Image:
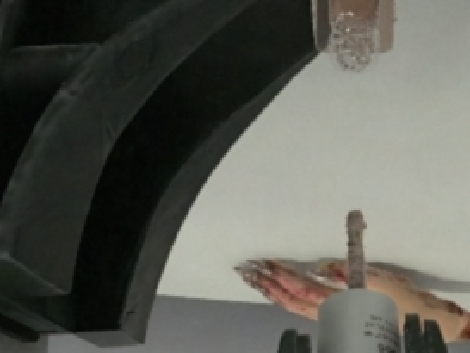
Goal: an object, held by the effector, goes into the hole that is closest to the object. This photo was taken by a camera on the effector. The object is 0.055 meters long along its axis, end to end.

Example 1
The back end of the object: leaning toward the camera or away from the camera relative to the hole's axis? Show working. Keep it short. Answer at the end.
If it were straight, the object would be seen about 69° from end-on
It's seen about 46° from end-on
Its back end leans 69 - 46 = 23° toward the camera, so its leading end points away from the camera
Final answer: toward
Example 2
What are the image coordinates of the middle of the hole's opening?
(353, 63)
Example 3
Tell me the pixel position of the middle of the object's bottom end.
(355, 212)
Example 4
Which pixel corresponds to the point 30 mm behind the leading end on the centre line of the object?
(359, 334)
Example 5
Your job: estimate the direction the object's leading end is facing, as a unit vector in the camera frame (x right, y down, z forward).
[-0.05, -0.70, 0.71]
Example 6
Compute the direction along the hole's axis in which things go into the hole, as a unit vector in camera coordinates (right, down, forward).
[-0.02, -0.93, 0.37]
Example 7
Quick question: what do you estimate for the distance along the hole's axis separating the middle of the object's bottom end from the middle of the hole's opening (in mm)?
35.2 mm
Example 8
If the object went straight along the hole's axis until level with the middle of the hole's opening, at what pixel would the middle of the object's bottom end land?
(353, 67)
